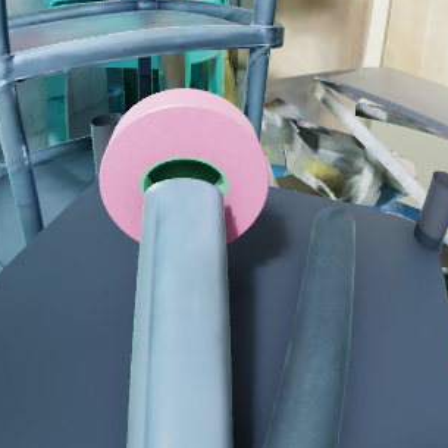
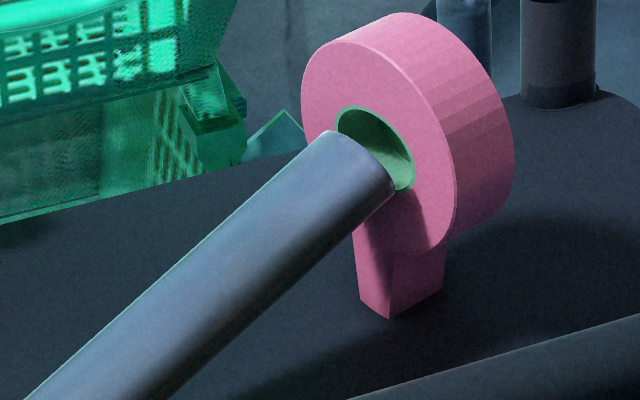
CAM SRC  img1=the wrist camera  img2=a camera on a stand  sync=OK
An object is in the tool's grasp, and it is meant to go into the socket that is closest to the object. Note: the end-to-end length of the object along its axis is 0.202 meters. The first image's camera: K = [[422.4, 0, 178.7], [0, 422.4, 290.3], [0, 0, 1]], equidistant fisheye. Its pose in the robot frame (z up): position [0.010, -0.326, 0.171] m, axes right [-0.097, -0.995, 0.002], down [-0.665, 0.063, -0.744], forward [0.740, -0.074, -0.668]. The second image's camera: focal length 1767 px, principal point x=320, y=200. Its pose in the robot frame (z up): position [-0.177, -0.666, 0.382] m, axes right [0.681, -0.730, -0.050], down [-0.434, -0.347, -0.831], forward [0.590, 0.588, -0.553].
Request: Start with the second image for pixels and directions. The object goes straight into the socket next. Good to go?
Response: Not yet. Swing the object's back end 14 deg up in the image and 12 deg towards the camera, pivoting on its leading end. Shift the object 1 mm up in the image and 1 mm towards the camera. Then slide it straight in.
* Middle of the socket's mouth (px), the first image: x=184, y=186
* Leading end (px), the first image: x=183, y=197
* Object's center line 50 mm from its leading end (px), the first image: x=182, y=303
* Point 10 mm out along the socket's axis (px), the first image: x=184, y=197
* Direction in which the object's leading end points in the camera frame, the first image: [0.02, -0.87, 0.49]
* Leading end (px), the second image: x=359, y=162
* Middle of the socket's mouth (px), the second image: x=374, y=149
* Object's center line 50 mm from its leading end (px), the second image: x=245, y=265
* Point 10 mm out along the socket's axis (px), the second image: x=350, y=161
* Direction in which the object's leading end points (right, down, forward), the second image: [0.71, -0.64, 0.31]
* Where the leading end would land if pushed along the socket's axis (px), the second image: x=374, y=154
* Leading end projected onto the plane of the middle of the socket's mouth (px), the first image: x=183, y=190
